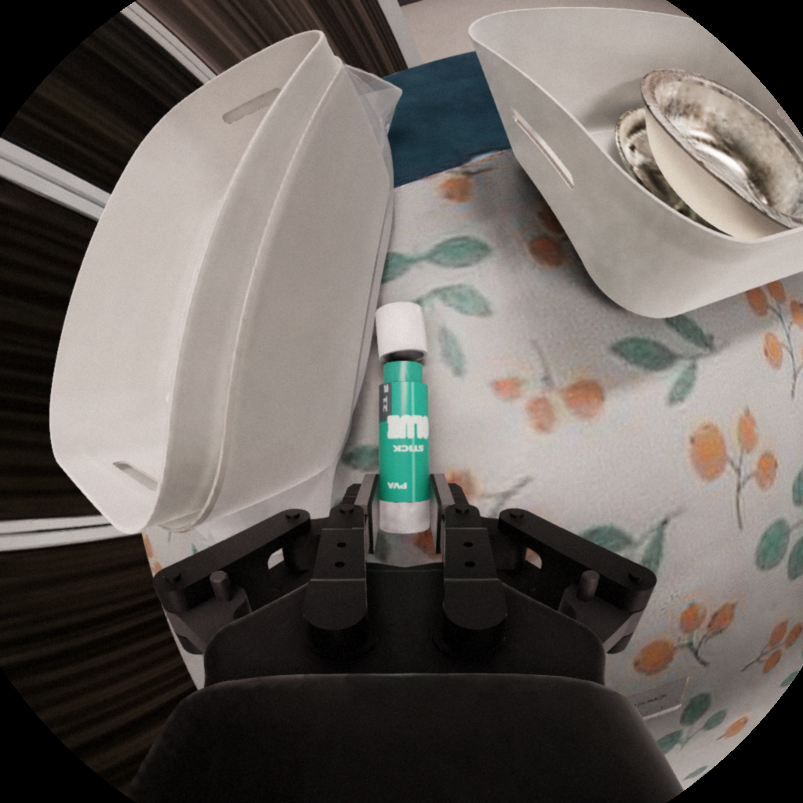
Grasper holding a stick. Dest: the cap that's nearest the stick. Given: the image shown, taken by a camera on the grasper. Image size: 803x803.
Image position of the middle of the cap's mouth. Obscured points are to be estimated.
(403, 356)

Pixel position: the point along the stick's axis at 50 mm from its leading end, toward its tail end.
(403, 468)

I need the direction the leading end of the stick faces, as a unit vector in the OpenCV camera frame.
[-0.01, -0.99, 0.15]

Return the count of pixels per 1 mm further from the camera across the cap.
0.6

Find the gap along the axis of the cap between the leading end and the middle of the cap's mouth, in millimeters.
4 mm

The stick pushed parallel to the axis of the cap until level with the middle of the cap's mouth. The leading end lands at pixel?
(402, 358)

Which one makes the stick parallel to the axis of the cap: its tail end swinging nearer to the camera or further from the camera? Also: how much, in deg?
Further, 1 deg

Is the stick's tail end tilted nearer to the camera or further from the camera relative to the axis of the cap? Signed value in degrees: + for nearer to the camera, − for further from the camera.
1

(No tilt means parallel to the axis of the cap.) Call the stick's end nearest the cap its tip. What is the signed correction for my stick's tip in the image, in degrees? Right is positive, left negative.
-5°

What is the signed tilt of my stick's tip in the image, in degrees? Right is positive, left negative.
5°

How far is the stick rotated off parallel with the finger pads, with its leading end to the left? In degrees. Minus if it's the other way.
0

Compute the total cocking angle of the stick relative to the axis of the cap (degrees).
5 deg
